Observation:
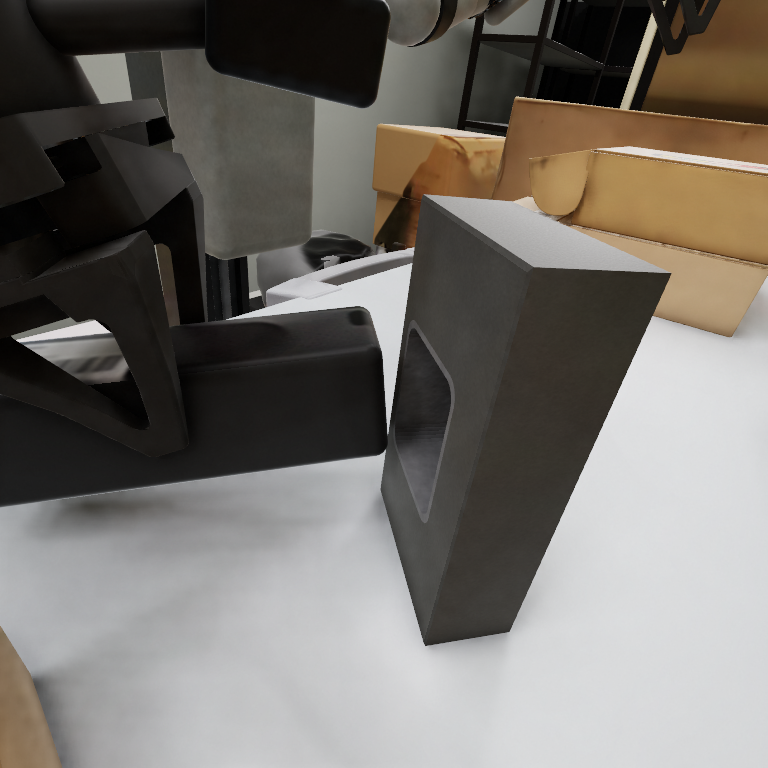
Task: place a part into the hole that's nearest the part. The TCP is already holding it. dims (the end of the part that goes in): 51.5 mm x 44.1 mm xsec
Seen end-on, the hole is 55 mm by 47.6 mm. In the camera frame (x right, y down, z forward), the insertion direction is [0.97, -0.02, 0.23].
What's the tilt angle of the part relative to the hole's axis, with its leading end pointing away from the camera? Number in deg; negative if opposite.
-7.9
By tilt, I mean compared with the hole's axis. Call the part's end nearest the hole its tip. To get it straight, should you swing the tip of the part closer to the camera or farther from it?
farther
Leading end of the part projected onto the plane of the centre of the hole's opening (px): (397, 377)
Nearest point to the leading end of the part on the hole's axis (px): (396, 419)
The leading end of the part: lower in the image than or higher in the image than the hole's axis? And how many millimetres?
Higher, 16.3 mm
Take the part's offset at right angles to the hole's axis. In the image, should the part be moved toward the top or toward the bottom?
Bottom
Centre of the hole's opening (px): (417, 419)
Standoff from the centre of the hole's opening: 7.9 mm
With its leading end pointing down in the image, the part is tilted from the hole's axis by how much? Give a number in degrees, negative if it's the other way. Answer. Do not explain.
-5.5
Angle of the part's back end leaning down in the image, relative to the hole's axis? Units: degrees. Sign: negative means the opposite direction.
5.5
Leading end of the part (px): (379, 377)
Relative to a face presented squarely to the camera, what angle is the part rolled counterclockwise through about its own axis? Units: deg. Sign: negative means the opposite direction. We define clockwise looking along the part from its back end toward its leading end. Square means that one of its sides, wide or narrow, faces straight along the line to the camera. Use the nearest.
-32.4
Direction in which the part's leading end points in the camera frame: [0.99, -0.12, 0.10]
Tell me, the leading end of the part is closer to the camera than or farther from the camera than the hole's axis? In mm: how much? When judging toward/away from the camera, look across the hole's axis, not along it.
Farther, 25.8 mm
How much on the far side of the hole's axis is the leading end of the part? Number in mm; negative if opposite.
25.8
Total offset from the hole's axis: 30.5 mm
